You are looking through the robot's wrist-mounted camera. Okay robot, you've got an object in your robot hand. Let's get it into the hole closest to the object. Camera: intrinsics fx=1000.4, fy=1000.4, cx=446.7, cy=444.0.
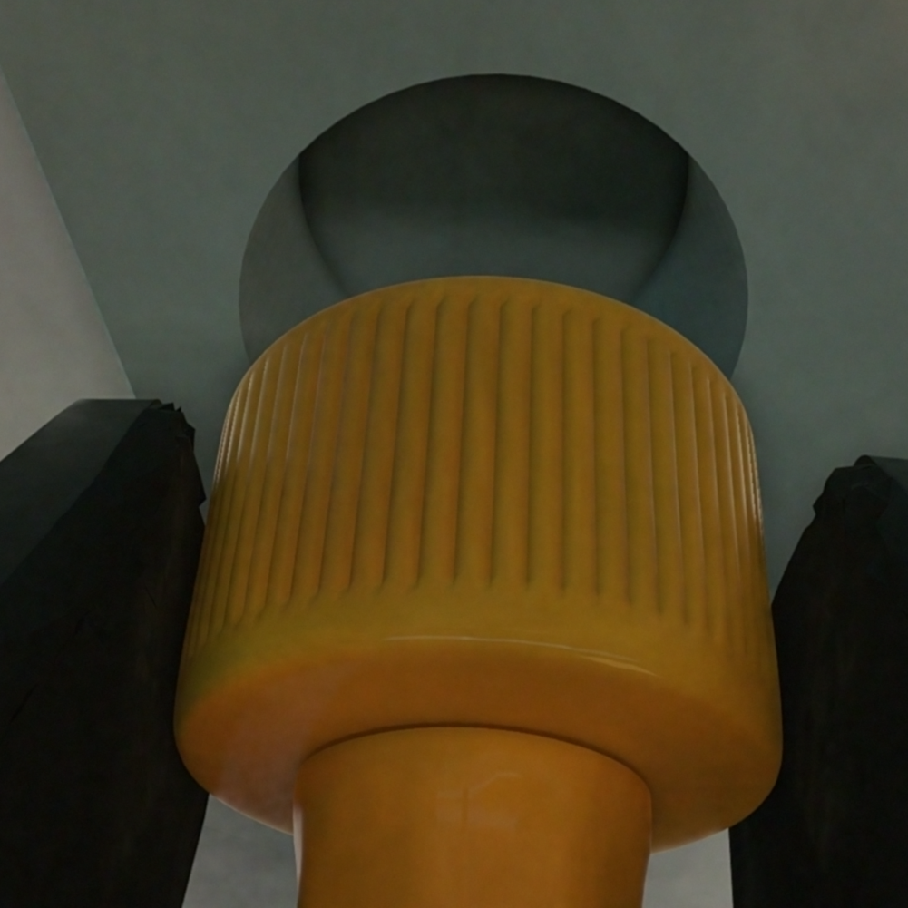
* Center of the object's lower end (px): x=485, y=464
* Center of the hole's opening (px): x=490, y=331
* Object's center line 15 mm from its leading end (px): x=476, y=693
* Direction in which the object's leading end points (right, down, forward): [0.06, -0.78, 0.62]
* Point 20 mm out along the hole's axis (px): x=488, y=503
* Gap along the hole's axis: 16.2 mm
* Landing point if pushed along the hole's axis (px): x=487, y=331
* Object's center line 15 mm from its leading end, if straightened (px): x=482, y=649

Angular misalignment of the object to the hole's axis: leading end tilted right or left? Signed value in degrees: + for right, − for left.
+1

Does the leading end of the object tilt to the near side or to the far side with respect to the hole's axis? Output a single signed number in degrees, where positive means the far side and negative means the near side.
-15

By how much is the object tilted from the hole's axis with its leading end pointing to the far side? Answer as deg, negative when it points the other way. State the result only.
-15
